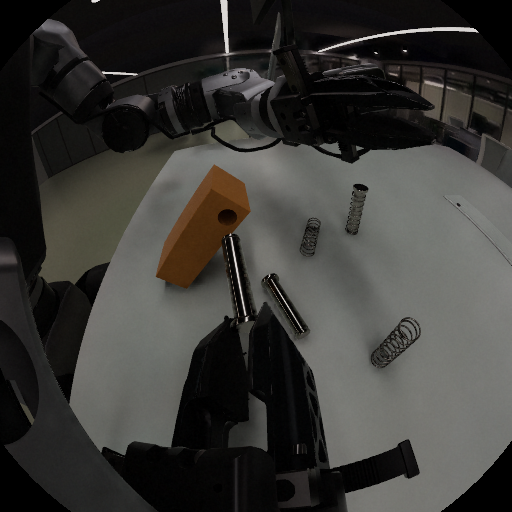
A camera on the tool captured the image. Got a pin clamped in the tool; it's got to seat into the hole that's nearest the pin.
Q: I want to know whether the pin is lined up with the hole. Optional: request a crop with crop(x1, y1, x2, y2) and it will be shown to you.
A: crop(160, 180, 290, 310)
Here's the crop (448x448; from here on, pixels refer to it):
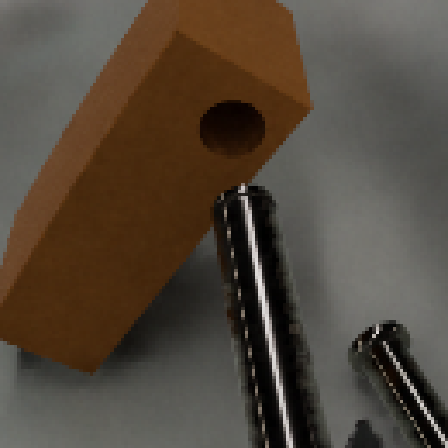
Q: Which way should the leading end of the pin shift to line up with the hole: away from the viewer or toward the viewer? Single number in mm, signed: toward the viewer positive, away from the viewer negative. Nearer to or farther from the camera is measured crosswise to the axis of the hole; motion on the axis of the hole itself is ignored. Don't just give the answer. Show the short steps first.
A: Leading end at (243, 205), hole at (232, 129)
Gap along the axis ≈ 22.9 mm
Pushed straight in, it lands at (239, 136)
Its miss has a component of 7.6 px away from the viewer
Scale that way ≈ 4.04 px/mm
Offset = 7.6 / 4.04 = 1.9 mm
Answer: 1.9
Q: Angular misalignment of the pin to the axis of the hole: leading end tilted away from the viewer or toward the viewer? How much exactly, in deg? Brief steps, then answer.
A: If it were straight, the pin would be seen about 39° from end-on
It's seen about 48° from end-on
Its back end leans 48 - 39 = 9° away from the viewer, so its leading end points toward the viewer
Answer: 9° toward
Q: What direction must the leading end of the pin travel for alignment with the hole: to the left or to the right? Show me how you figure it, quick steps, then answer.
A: Leading end at (243, 205), hole at (232, 129)
Gap along the axis ≈ 22.9 mm
Pushed straight in, it lands at (239, 136)
Its miss has a component of 6.3 px to the right
Scale that way ≈ 4.84 px/mm
Offset = 6.3 / 4.84 = 1.3 mm
Answer: left
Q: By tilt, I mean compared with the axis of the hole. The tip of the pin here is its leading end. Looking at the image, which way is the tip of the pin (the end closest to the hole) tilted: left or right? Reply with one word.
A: left
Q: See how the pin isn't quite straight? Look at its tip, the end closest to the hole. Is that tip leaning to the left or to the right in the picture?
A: Left
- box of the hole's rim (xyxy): [198, 101, 265, 157]
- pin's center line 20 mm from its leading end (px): (260, 293)
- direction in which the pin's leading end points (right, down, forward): [-0.21, -0.78, 0.59]
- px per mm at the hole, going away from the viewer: 4.1
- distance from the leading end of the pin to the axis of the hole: 2.3 mm
